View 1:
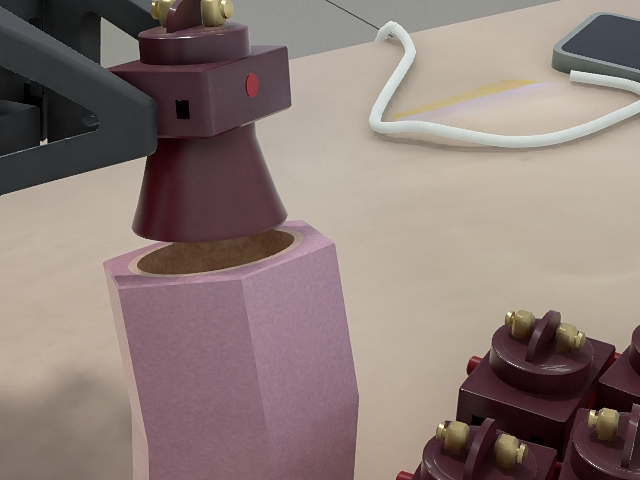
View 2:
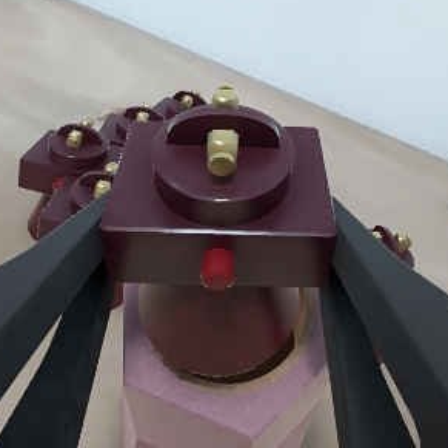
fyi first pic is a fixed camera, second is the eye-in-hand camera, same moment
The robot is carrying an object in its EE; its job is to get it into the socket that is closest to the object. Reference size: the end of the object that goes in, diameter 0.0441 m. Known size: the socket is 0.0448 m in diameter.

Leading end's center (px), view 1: [210, 222]
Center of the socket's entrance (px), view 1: [215, 251]
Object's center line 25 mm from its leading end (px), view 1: [202, 135]
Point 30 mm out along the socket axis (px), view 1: [197, 147]
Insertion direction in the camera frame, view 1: [0.15, 0.96, 0.23]
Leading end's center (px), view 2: [219, 291]
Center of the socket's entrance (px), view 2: [229, 297]
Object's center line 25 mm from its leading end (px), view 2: [221, 233]
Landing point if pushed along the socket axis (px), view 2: [218, 304]
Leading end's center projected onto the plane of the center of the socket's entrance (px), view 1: [214, 248]
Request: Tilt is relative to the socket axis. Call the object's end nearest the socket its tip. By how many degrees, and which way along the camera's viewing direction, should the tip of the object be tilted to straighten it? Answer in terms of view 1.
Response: 1.7° toward the camera
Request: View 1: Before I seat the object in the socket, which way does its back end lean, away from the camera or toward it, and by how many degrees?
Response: Toward the camera, by 1.7 degrees.
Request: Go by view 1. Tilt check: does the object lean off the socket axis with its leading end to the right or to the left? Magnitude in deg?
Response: 4.9 deg left
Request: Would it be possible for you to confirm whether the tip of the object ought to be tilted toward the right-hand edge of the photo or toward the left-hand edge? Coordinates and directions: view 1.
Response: It ought to be tilted toward the right-hand edge.
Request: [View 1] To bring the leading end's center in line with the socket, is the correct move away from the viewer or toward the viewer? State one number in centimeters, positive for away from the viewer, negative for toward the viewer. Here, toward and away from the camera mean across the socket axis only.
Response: -0.38
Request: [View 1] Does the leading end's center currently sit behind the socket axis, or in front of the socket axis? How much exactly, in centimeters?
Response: 0.38 cm behind
